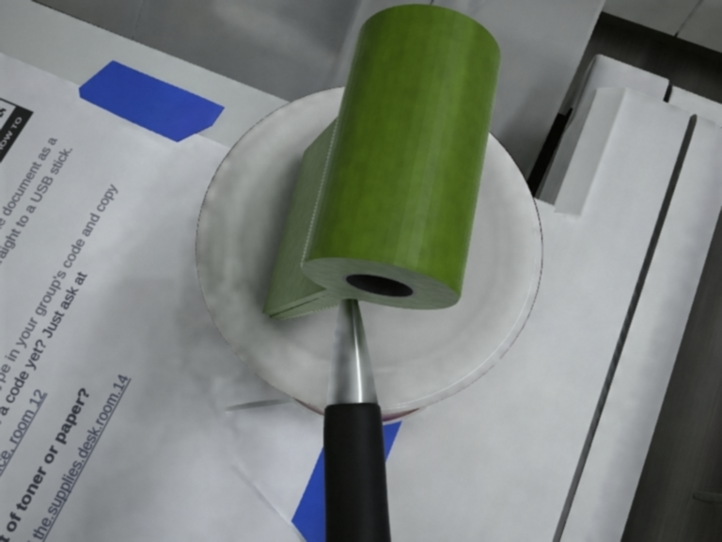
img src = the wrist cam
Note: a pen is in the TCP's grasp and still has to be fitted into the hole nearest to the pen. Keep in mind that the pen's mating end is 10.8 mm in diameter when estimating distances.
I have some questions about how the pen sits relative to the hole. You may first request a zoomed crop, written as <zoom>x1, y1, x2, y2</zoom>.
<zoom>190, 190, 460, 460</zoom>
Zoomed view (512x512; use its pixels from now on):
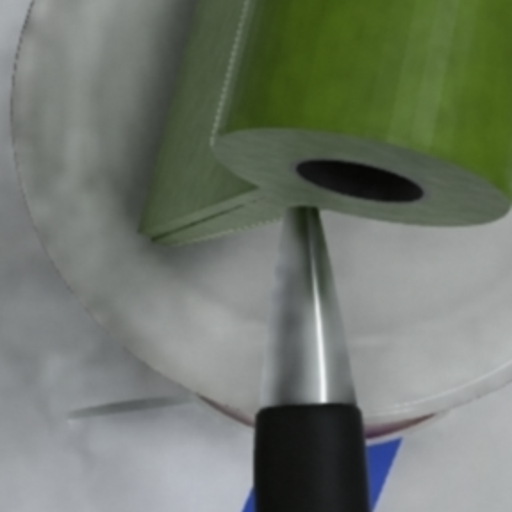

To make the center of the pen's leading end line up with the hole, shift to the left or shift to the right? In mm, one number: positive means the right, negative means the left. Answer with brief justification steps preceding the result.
Leading end at [301, 209], hole at [359, 181]
Gap along the axis ≈ 1.5 mm
Pushed straight in, it lands at [304, 195]
Its miss has a component of 51.0 px to the left
Scale that way ≈ 10.61 px/mm
Offset = 51.0 / 10.61 = 4.8 mm
Answer: +4.8

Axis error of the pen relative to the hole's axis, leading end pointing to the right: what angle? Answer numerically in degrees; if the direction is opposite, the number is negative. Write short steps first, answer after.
Leading end at [301, 209]
20 mm back along its center line: [309, 418]
If it were straight, that would be at [255, 414]
The difference has a component of 53.4 px to the right
At about 10.73 px/mm, that's 53.4 / 10.73 = 5.0 mm
Its tail end leans asin(5.0 / 20) = 14° that way, so its leading end points to the left
Answer: -14

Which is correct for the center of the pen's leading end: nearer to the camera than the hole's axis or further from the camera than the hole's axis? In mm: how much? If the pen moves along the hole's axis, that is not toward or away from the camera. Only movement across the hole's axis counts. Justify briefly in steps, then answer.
Leading end at [301, 209], hole at [359, 181]
Gap along the axis ≈ 1.5 mm
Pushed straight in, it lands at [304, 195]
Its miss has a component of 24.5 px further from the camera
Scale that way ≈ 2.62 px/mm
Offset = 24.5 / 2.62 = 9.4 mm
Answer: further, 9.4 mm

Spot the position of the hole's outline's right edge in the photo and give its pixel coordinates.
[423, 195]

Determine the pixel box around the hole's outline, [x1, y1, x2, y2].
[296, 159, 423, 202]

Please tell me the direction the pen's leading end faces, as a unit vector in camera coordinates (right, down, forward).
[-0.04, -0.96, 0.27]

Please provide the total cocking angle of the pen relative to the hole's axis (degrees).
14°
